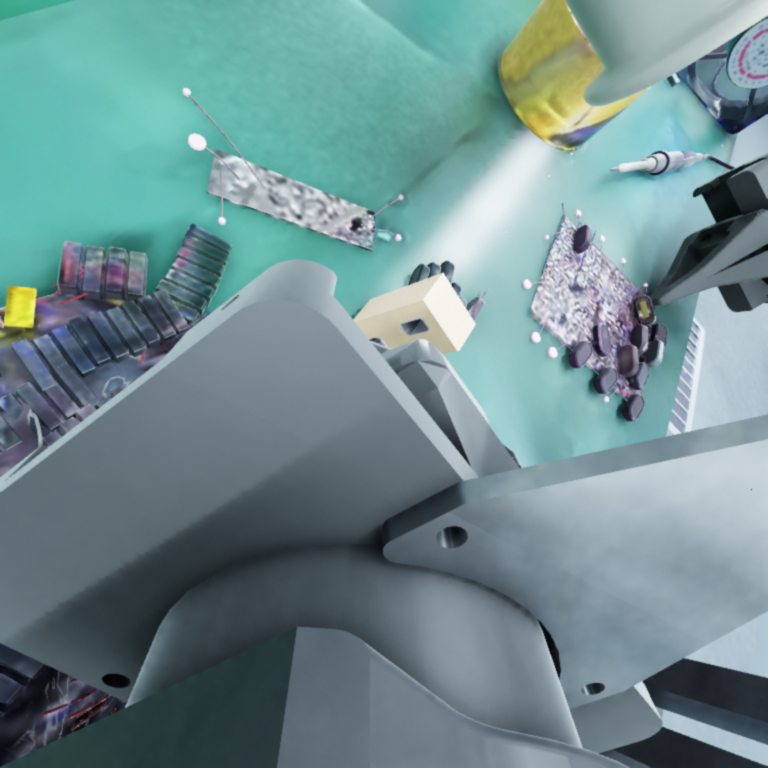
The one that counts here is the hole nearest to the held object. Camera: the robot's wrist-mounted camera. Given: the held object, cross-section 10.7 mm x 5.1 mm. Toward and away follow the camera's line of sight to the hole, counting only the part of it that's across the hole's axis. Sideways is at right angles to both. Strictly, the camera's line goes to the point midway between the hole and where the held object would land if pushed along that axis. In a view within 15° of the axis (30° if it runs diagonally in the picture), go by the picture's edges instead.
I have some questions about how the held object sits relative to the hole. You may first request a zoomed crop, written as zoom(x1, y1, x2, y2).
zoom(370, 250, 490, 370)
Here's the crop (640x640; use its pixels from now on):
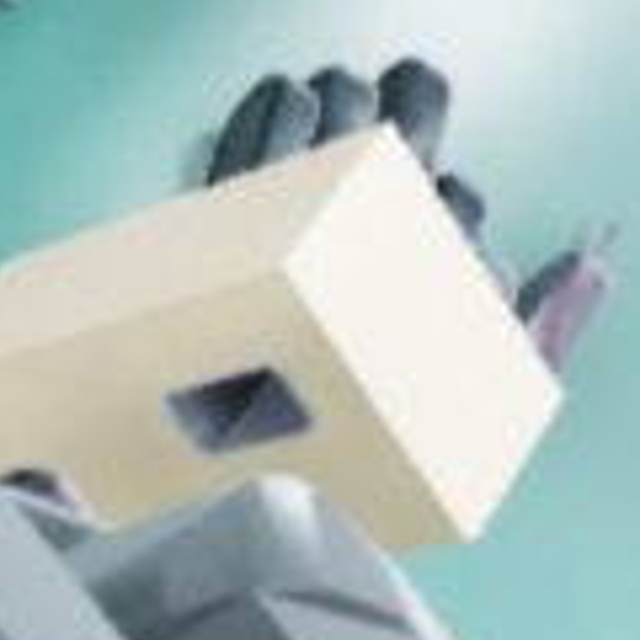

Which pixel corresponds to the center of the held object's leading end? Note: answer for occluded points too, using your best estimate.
(51, 488)

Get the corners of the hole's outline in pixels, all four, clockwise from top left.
(161, 396), (273, 365), (317, 428), (204, 455)

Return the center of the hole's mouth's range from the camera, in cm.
17.0 cm

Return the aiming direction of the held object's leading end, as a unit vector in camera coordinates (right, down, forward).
[0.56, -0.72, 0.42]

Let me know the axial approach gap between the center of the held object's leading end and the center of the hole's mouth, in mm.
18 mm

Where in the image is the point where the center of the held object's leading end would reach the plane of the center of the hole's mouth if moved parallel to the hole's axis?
(176, 326)

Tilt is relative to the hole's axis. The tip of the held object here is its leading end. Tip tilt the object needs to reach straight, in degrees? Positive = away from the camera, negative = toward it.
+6°

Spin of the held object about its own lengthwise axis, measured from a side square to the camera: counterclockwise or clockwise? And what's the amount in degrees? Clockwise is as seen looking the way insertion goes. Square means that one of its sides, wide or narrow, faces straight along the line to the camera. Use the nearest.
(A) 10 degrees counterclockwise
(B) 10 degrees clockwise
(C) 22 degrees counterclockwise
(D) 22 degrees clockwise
D

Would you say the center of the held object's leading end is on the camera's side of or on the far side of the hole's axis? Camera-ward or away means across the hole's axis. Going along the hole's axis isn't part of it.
camera's side

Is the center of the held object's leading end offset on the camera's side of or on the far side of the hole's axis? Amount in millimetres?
camera's side, 3 mm

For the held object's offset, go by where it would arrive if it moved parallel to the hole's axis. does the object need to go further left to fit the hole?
no

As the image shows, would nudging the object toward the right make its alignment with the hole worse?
No

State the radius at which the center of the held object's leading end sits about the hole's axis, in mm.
8 mm
